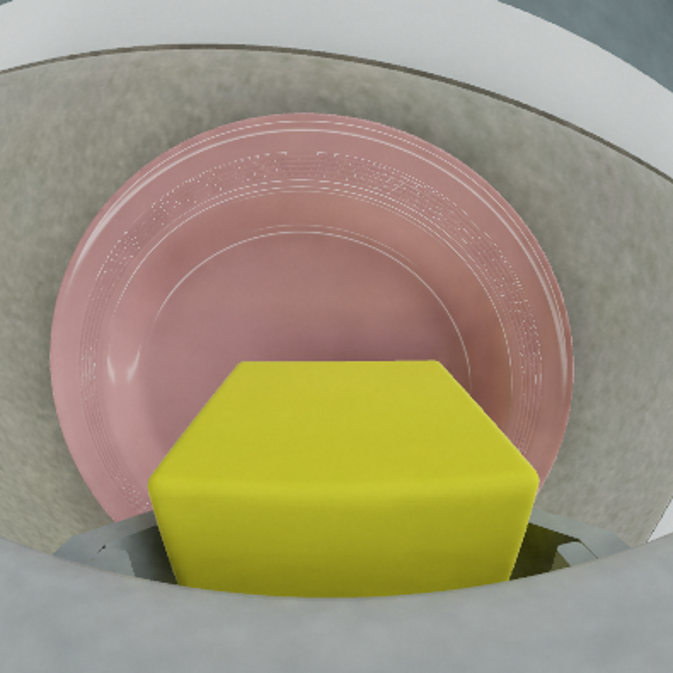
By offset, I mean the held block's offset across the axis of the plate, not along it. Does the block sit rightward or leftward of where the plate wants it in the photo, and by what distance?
Rightward, 14.7 mm
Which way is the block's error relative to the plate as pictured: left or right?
Right
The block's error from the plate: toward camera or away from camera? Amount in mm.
Away from camera, 2.1 mm.
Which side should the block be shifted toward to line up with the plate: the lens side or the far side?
the lens side
